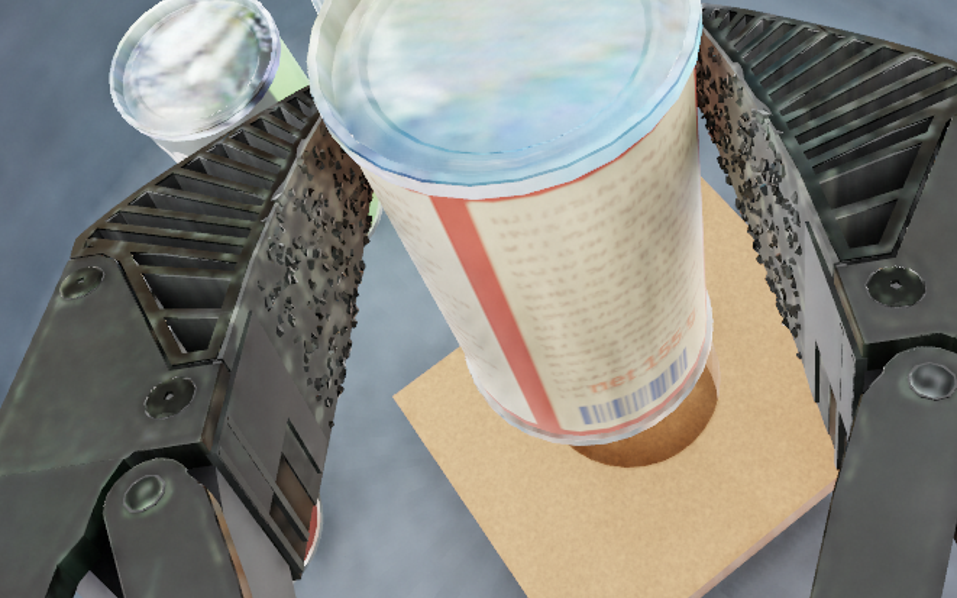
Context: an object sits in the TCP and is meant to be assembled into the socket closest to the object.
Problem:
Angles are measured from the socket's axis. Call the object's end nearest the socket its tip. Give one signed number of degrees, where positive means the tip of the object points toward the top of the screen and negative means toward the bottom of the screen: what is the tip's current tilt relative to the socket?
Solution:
-8
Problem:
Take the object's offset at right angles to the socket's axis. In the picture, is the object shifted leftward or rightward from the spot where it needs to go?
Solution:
It's shifted leftward.
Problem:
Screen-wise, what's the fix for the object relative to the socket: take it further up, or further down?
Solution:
Take it further up on the screen.
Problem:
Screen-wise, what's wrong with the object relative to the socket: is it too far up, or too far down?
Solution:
It's too far down on the screen.
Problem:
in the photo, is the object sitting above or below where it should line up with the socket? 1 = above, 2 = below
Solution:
2
